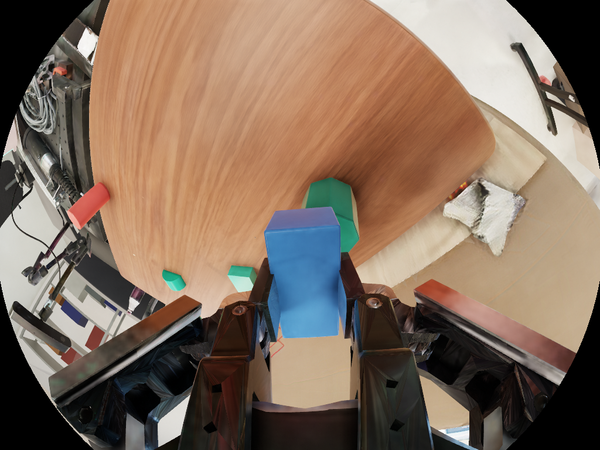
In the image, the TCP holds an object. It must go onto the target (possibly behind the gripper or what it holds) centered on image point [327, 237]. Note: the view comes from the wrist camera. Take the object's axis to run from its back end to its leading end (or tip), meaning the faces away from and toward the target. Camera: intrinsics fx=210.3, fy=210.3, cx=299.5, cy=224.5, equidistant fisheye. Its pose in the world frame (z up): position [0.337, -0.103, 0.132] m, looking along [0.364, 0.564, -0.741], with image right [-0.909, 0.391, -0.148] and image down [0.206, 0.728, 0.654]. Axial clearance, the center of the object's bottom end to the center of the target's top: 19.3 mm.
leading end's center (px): [307, 261]
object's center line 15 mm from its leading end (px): [307, 275]
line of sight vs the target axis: 44 degrees
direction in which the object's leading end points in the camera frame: [0.03, -0.32, 0.95]
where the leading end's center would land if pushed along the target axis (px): [311, 236]
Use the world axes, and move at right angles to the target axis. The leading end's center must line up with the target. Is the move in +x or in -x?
-x
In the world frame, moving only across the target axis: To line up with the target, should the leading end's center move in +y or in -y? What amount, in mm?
3.4 mm +y
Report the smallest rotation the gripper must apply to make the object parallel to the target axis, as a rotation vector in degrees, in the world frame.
[-18, 15, 0]
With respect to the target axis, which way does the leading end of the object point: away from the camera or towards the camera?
away
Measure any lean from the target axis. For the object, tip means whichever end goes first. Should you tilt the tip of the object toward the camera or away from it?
toward
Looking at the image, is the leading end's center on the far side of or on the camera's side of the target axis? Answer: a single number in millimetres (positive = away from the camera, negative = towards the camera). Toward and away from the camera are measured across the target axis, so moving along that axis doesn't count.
0.7
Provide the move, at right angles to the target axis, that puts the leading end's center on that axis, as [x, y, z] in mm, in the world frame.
[-9.2, 3.4, 0.0]
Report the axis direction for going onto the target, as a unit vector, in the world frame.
[0.00, 0.00, -1.00]
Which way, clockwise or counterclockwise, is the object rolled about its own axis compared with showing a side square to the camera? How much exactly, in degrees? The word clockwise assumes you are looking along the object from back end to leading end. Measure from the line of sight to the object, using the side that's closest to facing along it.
3 degrees counterclockwise
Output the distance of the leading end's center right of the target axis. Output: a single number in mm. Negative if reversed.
-9.8
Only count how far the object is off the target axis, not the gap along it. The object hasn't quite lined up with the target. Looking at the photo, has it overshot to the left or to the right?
It has overshot to the left.
